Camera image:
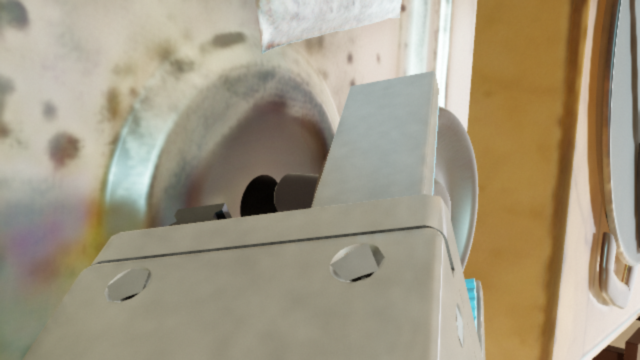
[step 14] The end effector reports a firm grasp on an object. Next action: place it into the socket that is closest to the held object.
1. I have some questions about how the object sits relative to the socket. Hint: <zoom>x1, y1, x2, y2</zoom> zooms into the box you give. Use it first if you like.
<zoom>160, 100, 330, 270</zoom>
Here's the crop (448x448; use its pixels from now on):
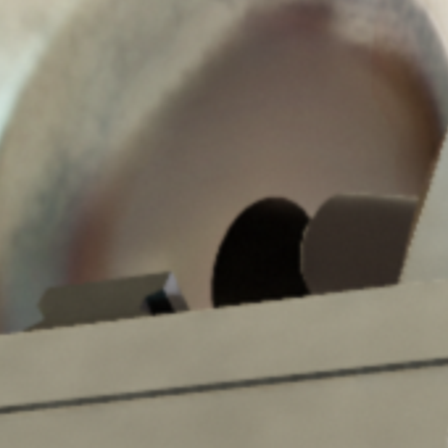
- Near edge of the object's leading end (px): (297,242)
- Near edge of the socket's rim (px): (212,269)
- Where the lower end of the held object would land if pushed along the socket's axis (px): (264,238)
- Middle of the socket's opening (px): (268,278)
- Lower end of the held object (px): (336,249)
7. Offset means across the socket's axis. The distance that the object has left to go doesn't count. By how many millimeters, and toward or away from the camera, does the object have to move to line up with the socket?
2.1 mm away from the camera.
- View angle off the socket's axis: 49°
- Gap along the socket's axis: 12.0 mm
